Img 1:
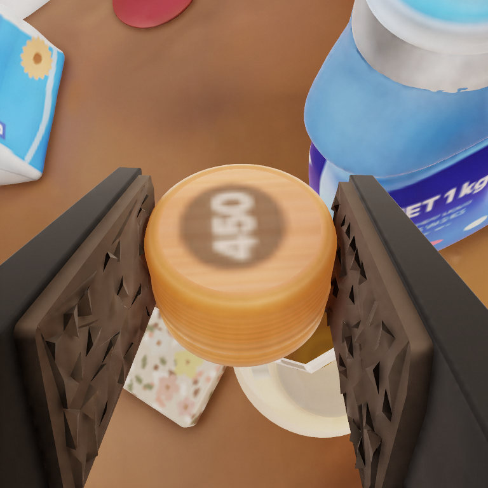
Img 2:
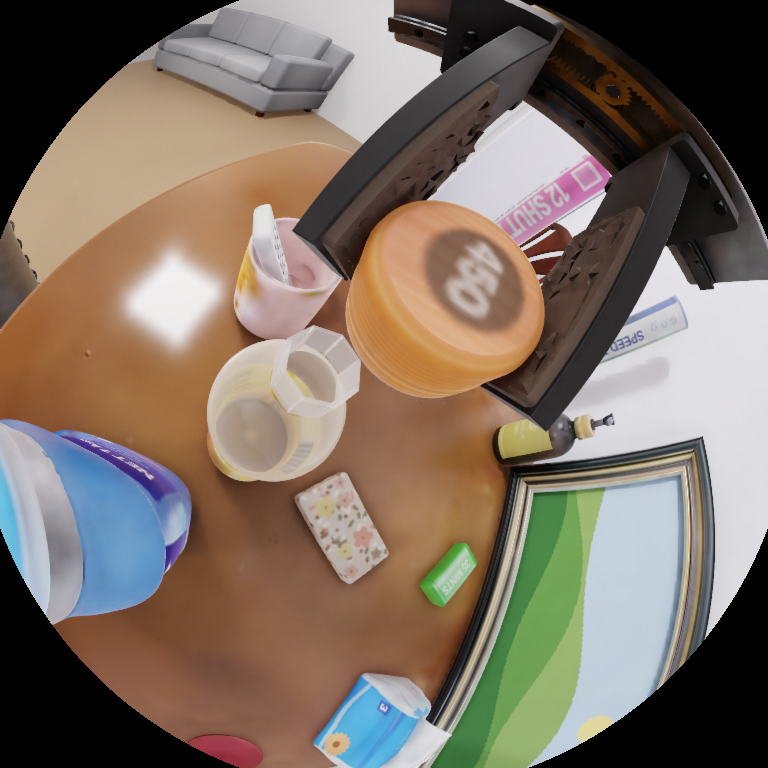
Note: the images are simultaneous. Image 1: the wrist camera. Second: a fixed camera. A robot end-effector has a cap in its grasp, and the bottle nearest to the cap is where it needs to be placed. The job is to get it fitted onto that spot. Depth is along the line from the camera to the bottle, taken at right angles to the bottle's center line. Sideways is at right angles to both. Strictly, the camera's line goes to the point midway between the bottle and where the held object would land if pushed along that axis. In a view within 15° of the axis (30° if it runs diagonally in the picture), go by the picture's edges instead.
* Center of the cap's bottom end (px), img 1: (242, 288)
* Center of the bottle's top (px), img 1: (298, 318)
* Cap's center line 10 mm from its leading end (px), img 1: (241, 257)
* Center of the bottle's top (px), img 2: (323, 365)
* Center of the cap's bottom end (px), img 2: (425, 319)
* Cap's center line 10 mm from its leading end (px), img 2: (446, 297)
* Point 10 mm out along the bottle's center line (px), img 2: (338, 351)
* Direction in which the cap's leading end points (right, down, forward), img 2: [-0.24, 0.18, 0.96]
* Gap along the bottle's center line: 37.7 mm
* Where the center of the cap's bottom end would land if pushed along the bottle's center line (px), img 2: (340, 378)
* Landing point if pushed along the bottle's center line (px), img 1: (274, 320)
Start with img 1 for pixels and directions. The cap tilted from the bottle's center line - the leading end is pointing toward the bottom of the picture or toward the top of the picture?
Down
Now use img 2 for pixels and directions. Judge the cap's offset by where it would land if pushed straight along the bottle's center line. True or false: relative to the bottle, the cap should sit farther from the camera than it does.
False
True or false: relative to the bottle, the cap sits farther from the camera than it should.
True
